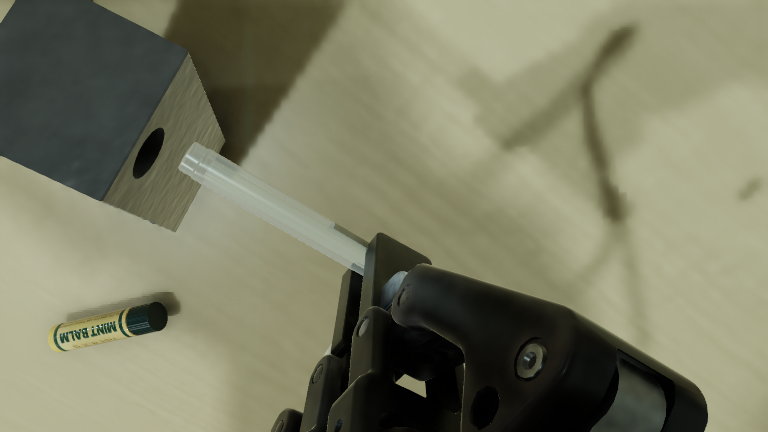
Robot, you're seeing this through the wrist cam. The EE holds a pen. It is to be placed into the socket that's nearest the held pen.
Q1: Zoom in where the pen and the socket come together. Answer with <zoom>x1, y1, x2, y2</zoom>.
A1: <zoom>80, 70, 280, 270</zoom>
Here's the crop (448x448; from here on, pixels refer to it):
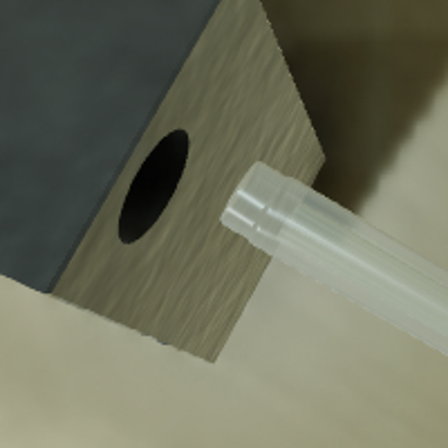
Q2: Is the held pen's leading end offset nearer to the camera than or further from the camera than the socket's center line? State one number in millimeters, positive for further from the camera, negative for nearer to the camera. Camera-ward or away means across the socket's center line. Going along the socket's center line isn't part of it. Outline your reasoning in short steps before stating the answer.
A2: Leading end at (238, 191), socket at (154, 186)
Gap along the axis ≈ 8.7 mm
Pushed straight in, it lands at (175, 160)
Its miss has a component of 6.7 px further from the camera
Scale that way ≈ 2.55 px/mm
Offset = 6.7 / 2.55 = 2.6 mm
=> +2.6
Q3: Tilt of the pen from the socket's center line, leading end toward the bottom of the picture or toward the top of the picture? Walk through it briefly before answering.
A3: Leading end at (238, 191)
20 mm back along its center line: (375, 270)
If it were straight, that would be at (380, 259)
The difference has a component of 11.8 px toward the bottom of the picture
At about 7.51 px/mm, that's 11.8 / 7.51 = 1.6 mm
Its tail end leans asin(1.6 / 20) = 5° that way, so its leading end points toward the top of the picture
=> Up
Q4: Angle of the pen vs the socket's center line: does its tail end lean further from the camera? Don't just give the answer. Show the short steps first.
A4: If it were straight, the pen would be seen about 76° from end-on
It's seen about 84° from end-on
Its tail end leans 84 - 76 = 8° further from the camera, so its leading end points nearer to the camera
=> Yes
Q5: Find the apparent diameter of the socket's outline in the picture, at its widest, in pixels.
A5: 128 px
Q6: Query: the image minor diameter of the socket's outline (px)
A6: 42 px
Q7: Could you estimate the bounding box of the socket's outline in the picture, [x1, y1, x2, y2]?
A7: [118, 129, 189, 243]
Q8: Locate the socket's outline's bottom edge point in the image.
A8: (124, 243)
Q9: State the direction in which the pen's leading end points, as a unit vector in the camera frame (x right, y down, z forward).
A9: [-0.82, -0.50, -0.26]
